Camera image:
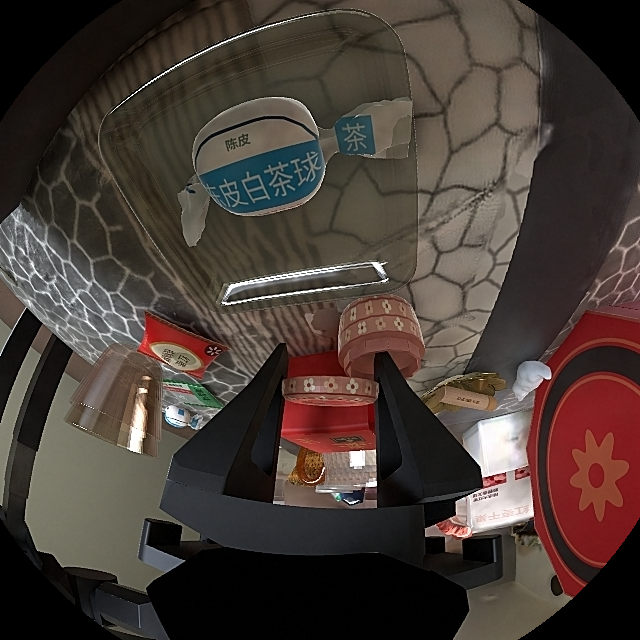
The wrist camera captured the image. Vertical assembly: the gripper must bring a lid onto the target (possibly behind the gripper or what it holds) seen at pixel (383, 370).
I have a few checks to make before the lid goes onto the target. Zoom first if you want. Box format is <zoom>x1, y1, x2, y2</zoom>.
<zoom>150, 250, 470, 570</zoom>
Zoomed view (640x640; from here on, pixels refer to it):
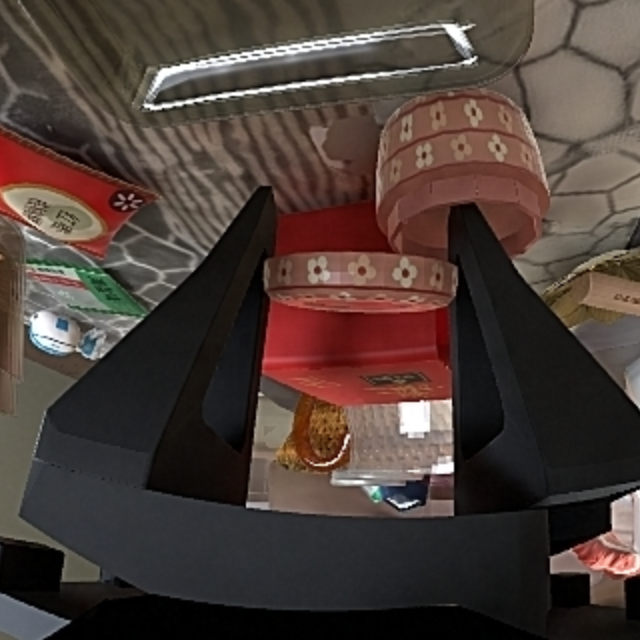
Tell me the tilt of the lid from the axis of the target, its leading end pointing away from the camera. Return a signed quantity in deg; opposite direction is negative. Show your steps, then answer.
If it were straight, the lid would be seen about 66° from end-on
It's seen about 81° from end-on
Its rear end leans 81 - 66 = 15° further from the camera, so its leading end points nearer to the camera
=> -15
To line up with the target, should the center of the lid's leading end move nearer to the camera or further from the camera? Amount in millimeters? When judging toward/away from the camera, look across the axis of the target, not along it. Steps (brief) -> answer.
Leading end at [360, 269], target at [466, 240]
Gap along the axis ≈ 8.9 mm
Pushed straight on, it lands at [361, 236]
Its miss has a component of 9.1 px nearer to the camera
Scale that way ≈ 1.83 px/mm
Offset = 9.1 / 1.83 = 5.0 mm
=> Further, 5.0 mm
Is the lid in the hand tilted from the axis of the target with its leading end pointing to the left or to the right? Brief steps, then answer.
Leading end at [360, 269]
10 mm back along its center line: [359, 311]
If it were straight, that would be at [359, 309]
The difference has a component of 2.0 px to the left
At about 4.32 px/mm, that's 2.0 / 4.32 = 0.5 mm
Its rear end leans asin(0.5 / 10) = 3° that way, so its leading end points to the right
=> Right
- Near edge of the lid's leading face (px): [346, 251]
